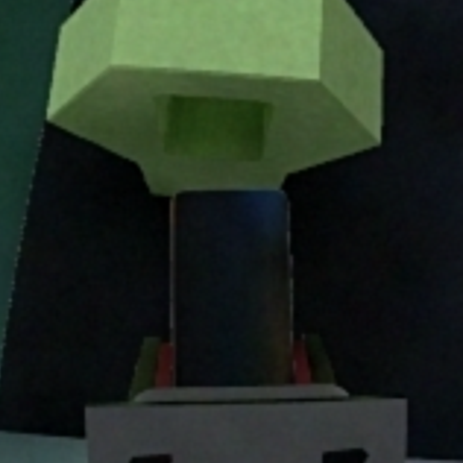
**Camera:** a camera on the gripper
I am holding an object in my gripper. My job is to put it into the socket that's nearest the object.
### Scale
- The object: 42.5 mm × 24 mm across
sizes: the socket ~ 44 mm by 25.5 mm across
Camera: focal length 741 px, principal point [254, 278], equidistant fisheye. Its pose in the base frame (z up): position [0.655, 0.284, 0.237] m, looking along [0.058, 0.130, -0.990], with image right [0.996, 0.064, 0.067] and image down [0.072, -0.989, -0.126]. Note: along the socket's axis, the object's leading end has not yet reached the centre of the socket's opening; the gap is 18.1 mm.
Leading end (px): [228, 208]
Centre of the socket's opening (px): [213, 131]
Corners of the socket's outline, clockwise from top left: [151, 93], [275, 102], [261, 161], [164, 154]
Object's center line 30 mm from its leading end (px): [231, 340]
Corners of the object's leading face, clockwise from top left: [172, 186], [287, 185], [272, 225], [182, 226]
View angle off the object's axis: 77°
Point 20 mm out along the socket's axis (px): [206, 214]
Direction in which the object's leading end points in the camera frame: [-0.02, -0.99, 0.12]
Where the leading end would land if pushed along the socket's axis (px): [234, 133]
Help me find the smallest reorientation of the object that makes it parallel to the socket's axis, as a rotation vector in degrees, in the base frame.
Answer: [0, 0, -5]
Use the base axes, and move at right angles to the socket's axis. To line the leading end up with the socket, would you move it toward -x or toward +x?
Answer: -x
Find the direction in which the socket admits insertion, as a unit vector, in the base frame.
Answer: [0.00, 1.00, 0.00]
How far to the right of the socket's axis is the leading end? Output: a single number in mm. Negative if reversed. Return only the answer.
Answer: +4.9
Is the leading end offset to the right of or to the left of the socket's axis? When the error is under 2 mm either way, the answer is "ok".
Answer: Right
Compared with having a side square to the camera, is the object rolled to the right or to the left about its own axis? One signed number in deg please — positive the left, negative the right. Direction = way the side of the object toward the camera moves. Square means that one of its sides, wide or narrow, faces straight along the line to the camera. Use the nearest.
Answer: -1
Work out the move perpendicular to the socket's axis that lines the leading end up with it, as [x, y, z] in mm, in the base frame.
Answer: [-4.9, 0.0, 0.2]
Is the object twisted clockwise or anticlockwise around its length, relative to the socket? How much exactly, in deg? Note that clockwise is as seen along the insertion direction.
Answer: Anticlockwise, 1°
